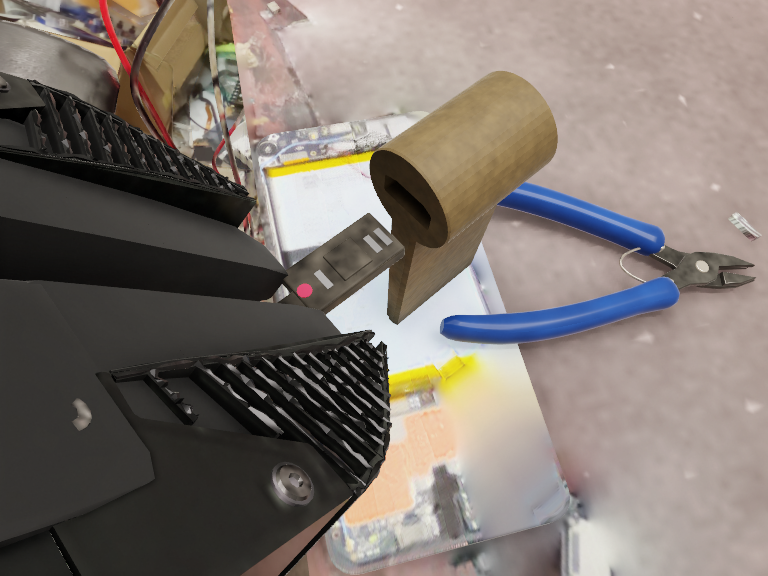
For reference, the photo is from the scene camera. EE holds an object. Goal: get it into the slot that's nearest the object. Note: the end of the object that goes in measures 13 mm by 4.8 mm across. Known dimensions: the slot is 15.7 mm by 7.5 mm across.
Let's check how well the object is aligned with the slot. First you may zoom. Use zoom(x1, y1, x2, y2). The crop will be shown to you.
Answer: zoom(200, 80, 470, 350)
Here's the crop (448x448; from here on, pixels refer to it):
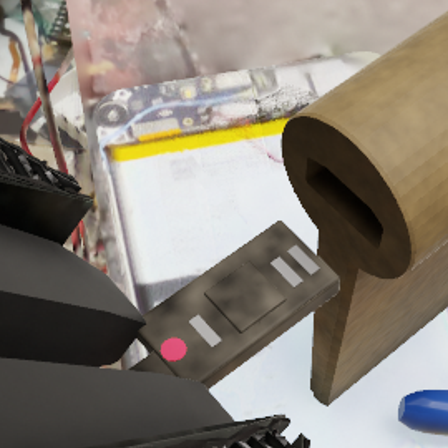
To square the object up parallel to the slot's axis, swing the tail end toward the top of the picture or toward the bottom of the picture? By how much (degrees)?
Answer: 0.9° down
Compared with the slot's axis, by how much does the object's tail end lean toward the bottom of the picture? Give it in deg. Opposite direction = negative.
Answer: -0.9
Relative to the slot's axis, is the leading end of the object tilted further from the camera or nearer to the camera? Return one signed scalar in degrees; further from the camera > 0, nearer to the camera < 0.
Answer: -1.1
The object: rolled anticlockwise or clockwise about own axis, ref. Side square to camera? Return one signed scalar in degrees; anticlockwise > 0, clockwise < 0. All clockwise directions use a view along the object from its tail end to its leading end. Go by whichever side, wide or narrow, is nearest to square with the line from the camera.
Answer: 25.3
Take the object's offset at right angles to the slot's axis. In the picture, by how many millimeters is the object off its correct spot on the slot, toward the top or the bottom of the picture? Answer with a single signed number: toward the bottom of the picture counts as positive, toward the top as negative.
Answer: +3.3 mm
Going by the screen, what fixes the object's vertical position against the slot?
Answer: Bring it higher
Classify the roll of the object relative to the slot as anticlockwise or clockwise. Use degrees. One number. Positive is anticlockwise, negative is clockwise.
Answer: 2.1
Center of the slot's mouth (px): (343, 200)
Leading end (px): (310, 254)
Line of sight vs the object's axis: 68.8°
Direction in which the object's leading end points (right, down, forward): [0.76, -0.58, 0.30]
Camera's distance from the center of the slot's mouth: 13.9 cm
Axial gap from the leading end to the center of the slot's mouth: 8.7 mm
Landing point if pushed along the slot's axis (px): (355, 220)
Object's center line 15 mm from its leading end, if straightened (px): (227, 316)
